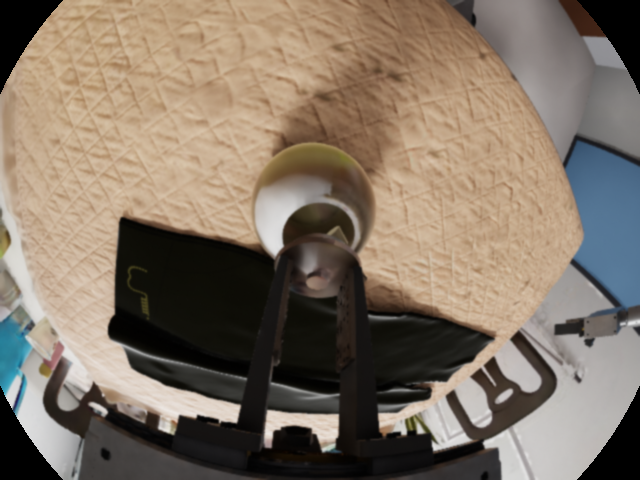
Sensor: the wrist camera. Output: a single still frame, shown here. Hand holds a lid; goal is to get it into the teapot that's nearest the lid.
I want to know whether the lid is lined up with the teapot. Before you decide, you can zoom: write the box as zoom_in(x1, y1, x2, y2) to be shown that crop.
zoom_in(240, 170, 410, 340)
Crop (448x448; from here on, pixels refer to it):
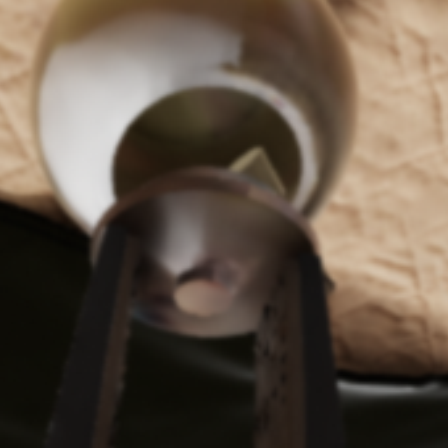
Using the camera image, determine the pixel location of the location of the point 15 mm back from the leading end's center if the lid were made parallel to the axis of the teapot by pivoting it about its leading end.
x=214, y=276
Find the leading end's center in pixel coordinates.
x=207, y=231
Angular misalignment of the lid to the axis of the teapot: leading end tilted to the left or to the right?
Right
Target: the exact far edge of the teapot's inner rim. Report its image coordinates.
x=221, y=253
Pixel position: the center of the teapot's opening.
x=207, y=176
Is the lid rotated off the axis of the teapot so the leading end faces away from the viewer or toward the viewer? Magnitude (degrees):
Toward, 11.1 degrees
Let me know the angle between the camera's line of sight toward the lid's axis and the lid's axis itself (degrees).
46.7 degrees
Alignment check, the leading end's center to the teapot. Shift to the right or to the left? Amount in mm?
Right, 2.1 mm
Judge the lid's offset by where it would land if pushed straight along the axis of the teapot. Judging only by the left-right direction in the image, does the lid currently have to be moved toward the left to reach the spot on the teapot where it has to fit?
No
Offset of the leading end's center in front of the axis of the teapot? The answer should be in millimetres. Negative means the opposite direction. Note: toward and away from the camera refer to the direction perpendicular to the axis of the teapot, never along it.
-10.3
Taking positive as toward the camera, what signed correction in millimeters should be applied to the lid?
+10.3 mm
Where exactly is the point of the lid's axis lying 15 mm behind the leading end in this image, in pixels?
x=203, y=288
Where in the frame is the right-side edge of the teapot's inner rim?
x=302, y=159
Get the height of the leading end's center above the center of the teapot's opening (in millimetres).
4.6 mm
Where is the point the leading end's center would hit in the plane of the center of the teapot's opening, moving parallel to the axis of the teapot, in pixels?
x=205, y=219
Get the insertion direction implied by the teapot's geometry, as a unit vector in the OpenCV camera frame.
[-0.10, -0.50, 0.86]
